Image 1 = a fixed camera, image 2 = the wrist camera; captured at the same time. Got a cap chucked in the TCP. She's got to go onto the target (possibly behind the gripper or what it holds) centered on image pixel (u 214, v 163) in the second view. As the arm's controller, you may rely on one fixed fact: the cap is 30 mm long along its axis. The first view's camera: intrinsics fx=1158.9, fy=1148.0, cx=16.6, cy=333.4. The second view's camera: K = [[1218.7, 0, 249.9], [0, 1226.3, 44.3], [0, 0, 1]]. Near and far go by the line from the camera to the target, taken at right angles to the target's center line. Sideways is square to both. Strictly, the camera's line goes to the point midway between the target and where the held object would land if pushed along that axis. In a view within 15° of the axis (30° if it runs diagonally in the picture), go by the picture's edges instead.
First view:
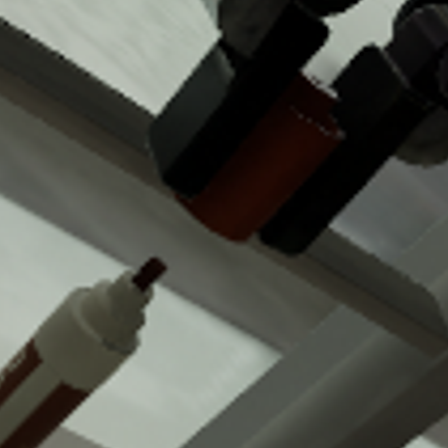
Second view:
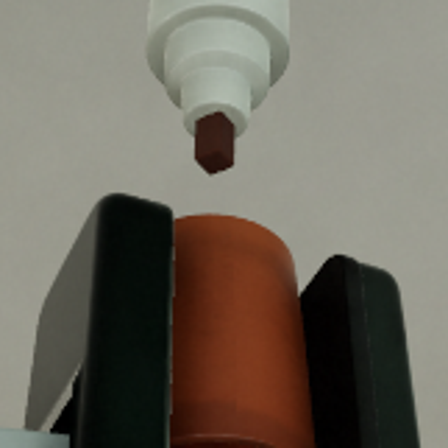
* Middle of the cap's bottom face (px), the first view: (208, 211)
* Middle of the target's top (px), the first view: (159, 263)
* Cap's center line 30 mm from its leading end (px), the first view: (317, 83)
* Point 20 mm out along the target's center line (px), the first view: (228, 191)
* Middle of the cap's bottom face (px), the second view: (209, 270)
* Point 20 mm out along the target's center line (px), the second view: (209, 316)
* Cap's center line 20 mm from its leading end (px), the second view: (209, 440)
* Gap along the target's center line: 15 mm
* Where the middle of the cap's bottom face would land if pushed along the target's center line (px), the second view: (212, 163)
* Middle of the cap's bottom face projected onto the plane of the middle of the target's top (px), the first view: (158, 262)
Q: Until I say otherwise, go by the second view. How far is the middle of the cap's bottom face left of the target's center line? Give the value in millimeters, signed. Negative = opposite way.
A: 0
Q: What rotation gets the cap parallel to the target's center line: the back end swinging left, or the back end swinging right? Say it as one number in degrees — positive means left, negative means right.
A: +2
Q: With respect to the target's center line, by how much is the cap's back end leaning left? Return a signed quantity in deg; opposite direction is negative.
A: -2
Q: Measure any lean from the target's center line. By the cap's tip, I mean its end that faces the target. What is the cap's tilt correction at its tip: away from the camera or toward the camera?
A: The tip needs 5° toward the camera.
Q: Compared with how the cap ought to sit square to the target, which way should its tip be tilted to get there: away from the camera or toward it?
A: Toward it
